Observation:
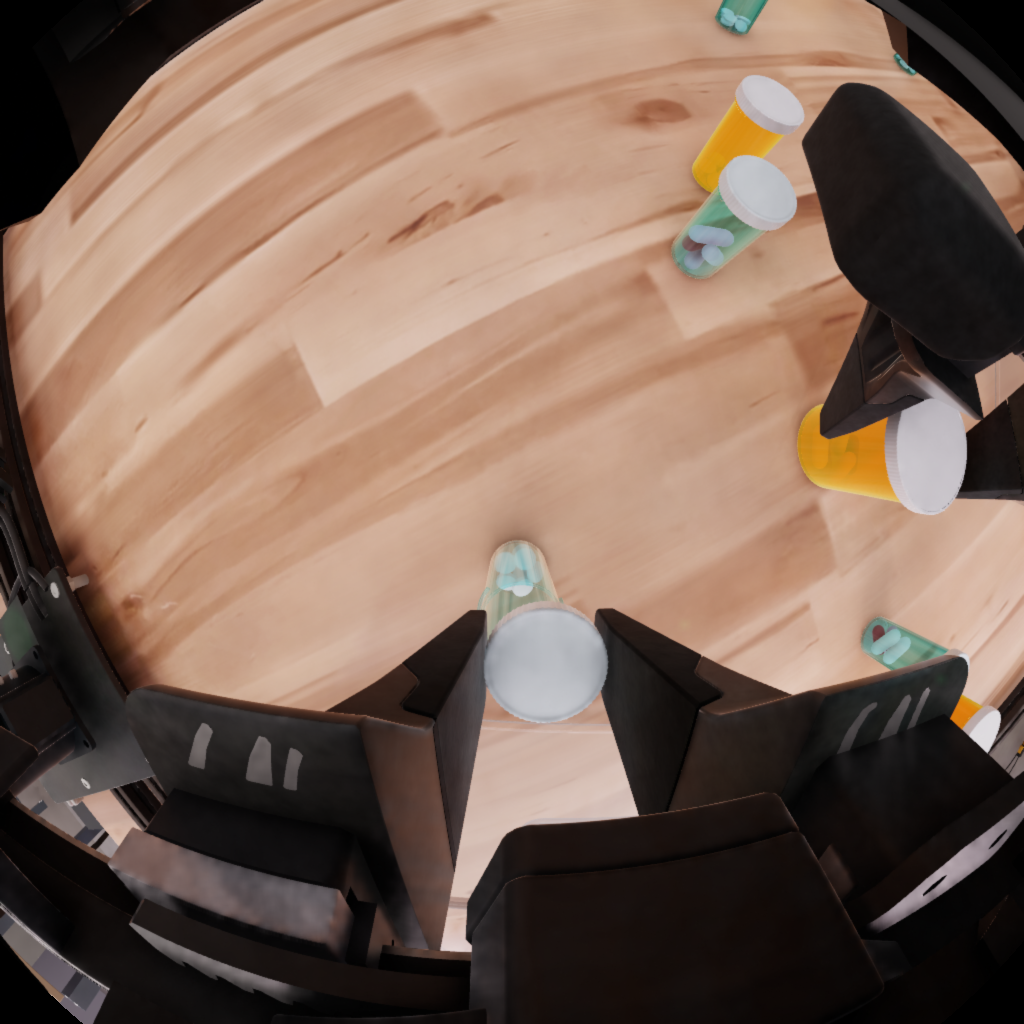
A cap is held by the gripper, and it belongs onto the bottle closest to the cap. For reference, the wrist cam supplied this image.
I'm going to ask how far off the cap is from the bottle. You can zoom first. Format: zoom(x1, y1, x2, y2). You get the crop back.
zoom(430, 540, 660, 770)
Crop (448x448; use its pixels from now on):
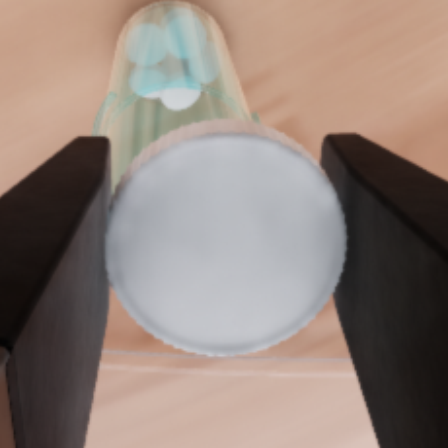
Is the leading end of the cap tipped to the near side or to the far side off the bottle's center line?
far side
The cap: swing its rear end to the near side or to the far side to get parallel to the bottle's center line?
far side
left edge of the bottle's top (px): x=96, y=169
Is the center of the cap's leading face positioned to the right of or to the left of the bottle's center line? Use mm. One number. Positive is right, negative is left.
4.5
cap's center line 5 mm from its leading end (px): x=225, y=245
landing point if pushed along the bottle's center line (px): x=210, y=155
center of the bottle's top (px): x=178, y=160
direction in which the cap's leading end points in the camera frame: [0.01, -0.02, 1.00]
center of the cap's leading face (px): x=223, y=230
